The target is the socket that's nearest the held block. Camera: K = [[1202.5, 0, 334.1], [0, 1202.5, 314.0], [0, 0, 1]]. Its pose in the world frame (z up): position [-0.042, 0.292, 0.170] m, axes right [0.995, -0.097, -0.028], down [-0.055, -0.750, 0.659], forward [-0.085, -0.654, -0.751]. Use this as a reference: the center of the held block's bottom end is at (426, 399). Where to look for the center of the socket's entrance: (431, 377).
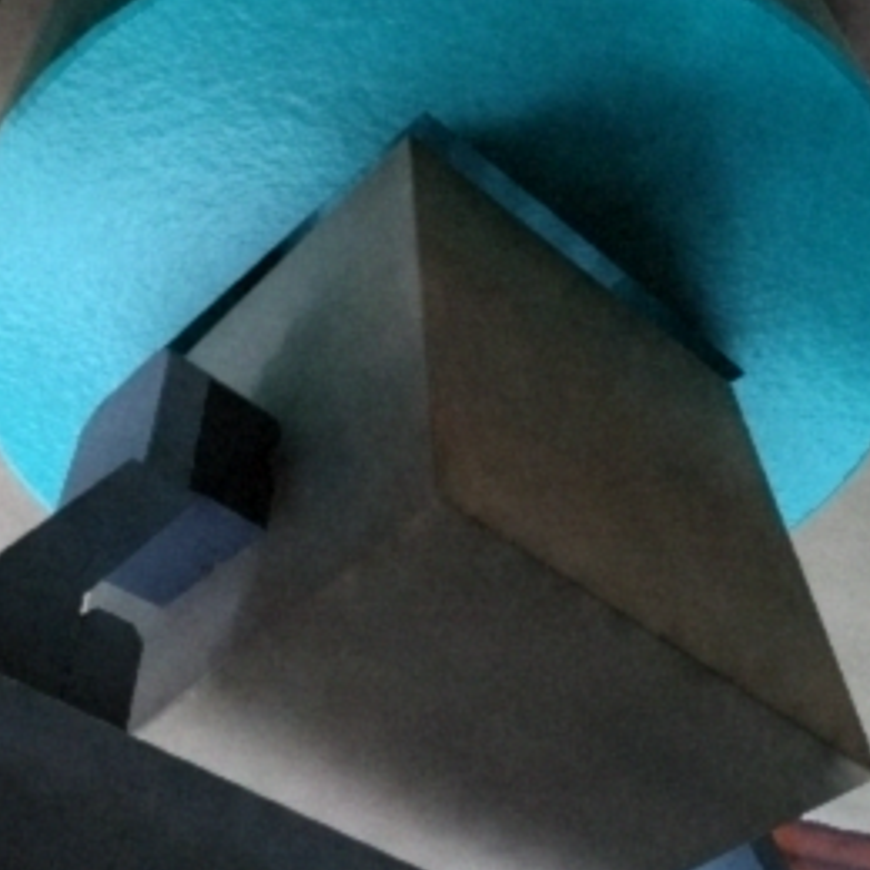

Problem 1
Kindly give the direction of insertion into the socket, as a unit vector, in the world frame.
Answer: [0.00, 0.00, -1.00]
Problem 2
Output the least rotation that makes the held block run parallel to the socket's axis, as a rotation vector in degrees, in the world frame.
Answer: [4, -2, 0]
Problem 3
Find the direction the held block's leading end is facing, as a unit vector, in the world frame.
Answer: [-0.03, -0.07, -1.00]
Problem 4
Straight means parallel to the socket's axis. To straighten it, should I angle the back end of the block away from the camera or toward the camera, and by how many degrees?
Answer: Away from the camera, 4 degrees
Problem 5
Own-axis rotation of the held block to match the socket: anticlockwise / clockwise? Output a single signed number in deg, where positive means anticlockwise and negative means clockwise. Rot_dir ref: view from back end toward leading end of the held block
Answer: -1
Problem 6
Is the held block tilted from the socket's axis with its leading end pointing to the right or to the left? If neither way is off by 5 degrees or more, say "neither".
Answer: neither
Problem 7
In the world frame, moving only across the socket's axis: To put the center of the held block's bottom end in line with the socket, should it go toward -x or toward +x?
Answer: +x
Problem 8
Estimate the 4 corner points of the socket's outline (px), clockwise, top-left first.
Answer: (123, 381), (425, 109), (747, 373), (436, 568)
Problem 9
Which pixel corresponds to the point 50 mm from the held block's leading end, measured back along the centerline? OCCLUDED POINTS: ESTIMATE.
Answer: (455, 713)
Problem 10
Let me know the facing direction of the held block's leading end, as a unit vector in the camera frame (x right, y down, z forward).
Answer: [0.00, -0.60, 0.80]
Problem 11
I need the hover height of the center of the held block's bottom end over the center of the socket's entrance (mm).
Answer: 3.7 mm
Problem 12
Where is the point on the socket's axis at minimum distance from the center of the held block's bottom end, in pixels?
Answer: (432, 396)
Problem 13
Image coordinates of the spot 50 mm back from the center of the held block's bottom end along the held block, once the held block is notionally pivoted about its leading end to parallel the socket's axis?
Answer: (440, 732)
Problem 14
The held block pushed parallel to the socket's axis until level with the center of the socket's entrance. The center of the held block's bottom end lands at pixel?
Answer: (426, 380)
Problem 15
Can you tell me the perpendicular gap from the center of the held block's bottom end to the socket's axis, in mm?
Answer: 0.9 mm
